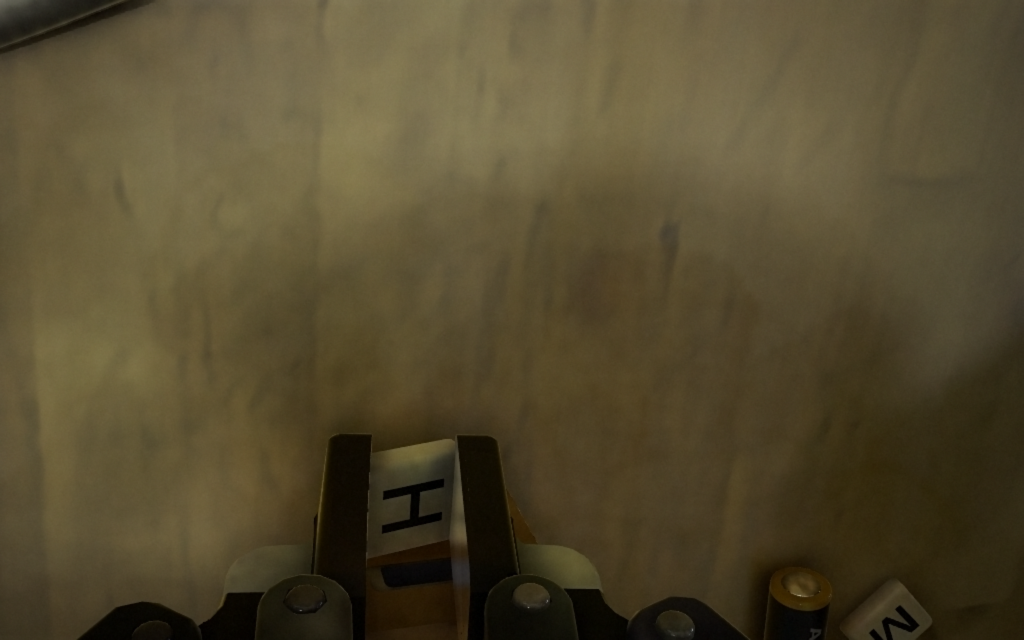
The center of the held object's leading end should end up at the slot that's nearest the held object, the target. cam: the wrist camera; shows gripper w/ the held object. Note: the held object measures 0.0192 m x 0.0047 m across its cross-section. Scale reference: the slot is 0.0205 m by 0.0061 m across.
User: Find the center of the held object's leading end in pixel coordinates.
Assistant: (404, 543)

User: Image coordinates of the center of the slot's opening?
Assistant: (439, 571)

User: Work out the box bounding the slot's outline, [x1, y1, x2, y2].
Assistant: [379, 555, 498, 588]

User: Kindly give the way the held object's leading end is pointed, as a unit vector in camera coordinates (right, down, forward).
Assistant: [-0.09, 0.90, 0.43]

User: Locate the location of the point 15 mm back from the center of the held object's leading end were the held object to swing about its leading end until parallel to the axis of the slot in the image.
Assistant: (408, 470)

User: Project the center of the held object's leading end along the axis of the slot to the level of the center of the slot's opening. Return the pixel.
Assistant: (403, 569)

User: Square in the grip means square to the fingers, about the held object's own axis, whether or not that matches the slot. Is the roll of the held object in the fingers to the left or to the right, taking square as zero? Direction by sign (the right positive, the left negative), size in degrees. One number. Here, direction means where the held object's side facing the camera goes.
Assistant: 20.7

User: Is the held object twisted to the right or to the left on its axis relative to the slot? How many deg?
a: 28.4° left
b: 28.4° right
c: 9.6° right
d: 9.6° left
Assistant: c

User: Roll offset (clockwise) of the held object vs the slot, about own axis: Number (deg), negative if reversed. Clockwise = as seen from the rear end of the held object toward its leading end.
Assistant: -9.6

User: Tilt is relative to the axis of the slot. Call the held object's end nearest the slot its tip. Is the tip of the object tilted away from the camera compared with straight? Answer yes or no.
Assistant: yes

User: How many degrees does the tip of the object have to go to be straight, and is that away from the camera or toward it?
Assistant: 3.6°, toward the camera
